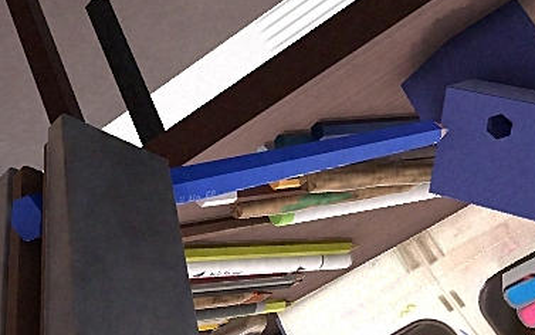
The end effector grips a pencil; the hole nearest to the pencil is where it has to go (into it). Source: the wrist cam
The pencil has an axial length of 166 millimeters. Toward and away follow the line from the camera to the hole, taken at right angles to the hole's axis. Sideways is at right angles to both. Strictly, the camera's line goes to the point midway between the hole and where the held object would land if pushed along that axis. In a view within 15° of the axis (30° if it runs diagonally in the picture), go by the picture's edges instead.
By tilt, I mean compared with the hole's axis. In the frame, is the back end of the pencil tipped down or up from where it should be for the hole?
up
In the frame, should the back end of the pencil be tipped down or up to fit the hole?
down
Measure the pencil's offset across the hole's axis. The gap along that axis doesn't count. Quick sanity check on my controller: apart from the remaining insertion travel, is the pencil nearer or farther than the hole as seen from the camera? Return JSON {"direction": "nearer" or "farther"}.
{"direction": "farther"}
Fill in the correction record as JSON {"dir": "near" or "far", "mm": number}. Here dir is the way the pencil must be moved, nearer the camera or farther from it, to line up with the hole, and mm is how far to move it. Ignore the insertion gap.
{"dir": "near", "mm": 3.6}
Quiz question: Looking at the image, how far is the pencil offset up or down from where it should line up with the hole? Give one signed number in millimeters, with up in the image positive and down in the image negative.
+5.1 mm
